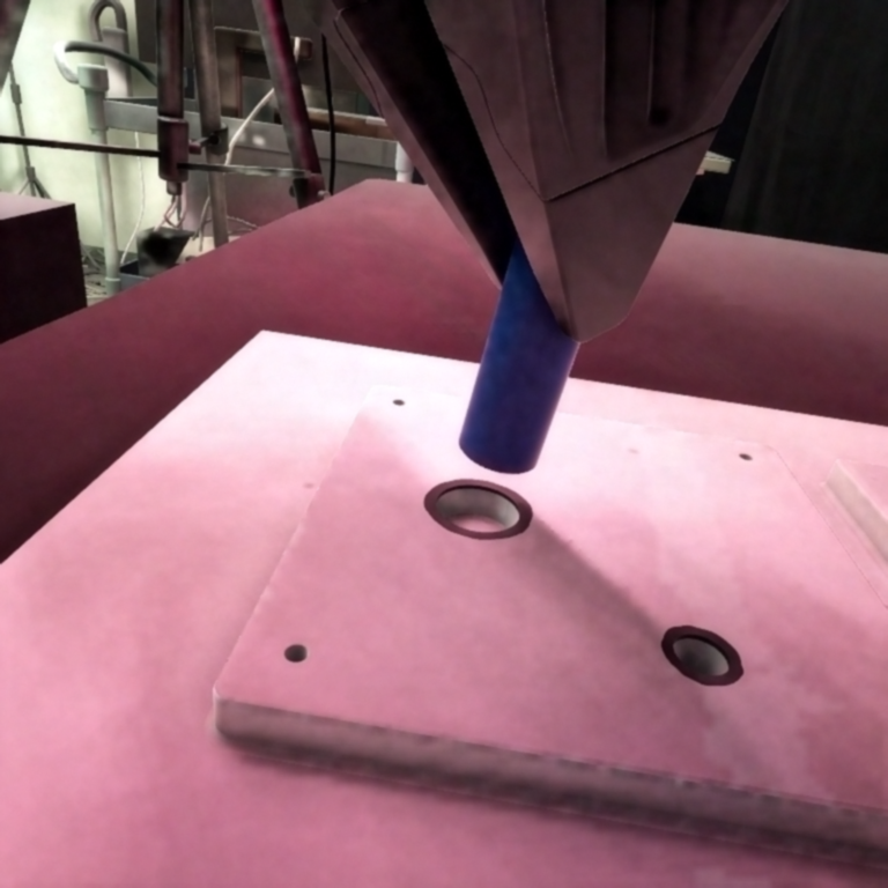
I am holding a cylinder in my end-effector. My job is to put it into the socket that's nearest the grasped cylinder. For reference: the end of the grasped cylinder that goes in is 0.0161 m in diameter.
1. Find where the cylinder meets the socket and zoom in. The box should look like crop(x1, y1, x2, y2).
crop(300, 220, 710, 630)
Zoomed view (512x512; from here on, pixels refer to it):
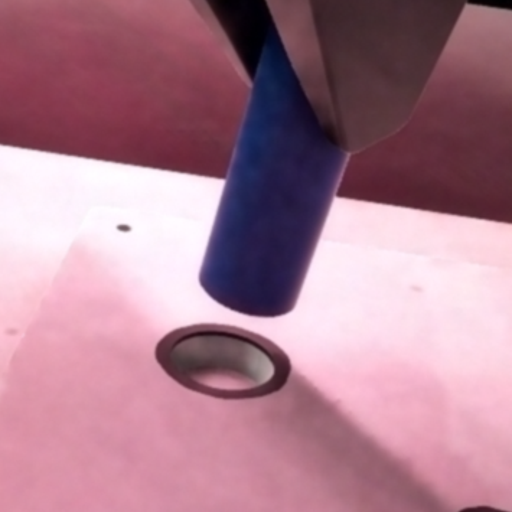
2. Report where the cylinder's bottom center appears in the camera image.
[246, 290]
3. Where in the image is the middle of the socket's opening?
[223, 358]
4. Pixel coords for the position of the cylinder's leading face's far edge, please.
[250, 267]
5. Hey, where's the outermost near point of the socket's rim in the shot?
[217, 388]
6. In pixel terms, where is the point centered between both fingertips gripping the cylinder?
[312, 107]
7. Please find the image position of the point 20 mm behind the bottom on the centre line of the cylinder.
[283, 175]
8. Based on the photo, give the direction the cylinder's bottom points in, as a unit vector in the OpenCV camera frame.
[-0.23, 0.84, 0.49]
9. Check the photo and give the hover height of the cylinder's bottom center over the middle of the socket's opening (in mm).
12
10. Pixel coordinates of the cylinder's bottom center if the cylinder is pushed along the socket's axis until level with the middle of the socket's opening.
[235, 354]
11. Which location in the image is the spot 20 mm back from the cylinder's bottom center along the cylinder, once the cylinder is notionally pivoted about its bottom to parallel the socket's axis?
[268, 171]
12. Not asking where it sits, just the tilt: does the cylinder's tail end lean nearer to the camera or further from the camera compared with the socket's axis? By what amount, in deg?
1° nearer
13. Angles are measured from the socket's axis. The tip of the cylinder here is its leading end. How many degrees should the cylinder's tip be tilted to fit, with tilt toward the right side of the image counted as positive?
7°
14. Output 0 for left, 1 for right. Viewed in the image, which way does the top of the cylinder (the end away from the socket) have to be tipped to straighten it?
0
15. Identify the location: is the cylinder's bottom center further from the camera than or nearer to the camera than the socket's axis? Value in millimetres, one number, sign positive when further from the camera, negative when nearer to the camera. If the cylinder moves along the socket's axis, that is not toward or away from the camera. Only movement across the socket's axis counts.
2
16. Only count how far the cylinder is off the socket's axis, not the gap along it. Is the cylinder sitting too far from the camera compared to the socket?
Yes
